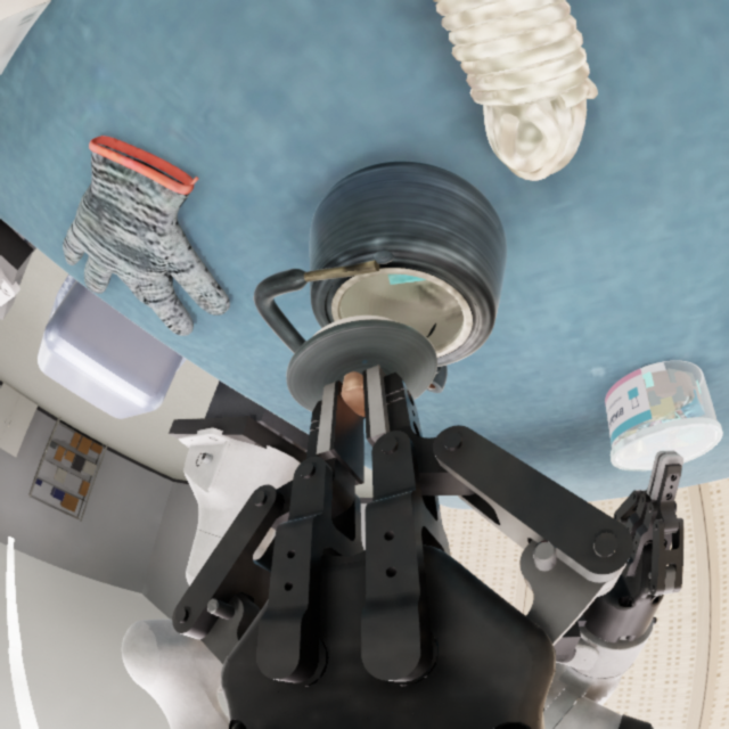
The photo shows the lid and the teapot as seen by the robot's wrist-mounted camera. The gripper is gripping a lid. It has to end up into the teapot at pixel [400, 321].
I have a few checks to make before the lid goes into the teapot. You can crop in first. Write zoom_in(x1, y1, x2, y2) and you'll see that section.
zoom_in(200, 130, 520, 450)
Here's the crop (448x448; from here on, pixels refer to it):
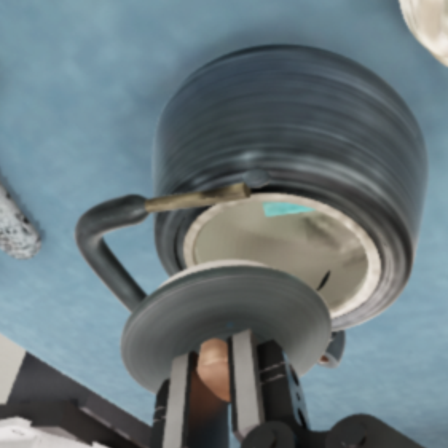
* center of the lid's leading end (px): (222, 317)
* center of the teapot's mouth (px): (280, 268)
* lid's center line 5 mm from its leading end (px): (224, 329)
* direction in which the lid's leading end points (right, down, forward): [-0.14, -0.77, 0.62]
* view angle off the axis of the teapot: 51.0 degrees
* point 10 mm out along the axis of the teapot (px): (276, 294)
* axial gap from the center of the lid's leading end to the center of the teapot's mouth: 14 mm
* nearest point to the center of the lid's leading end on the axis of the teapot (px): (274, 305)
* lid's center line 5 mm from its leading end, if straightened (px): (219, 331)
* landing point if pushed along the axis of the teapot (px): (230, 281)

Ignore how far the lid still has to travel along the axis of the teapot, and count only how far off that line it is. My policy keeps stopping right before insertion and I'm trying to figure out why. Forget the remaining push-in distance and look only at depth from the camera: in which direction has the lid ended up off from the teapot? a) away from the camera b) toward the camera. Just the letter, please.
a

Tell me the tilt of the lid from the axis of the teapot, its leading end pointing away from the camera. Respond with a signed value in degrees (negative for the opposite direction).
+8.8

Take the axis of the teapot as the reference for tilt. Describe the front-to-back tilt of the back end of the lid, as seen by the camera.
Leaning toward the camera
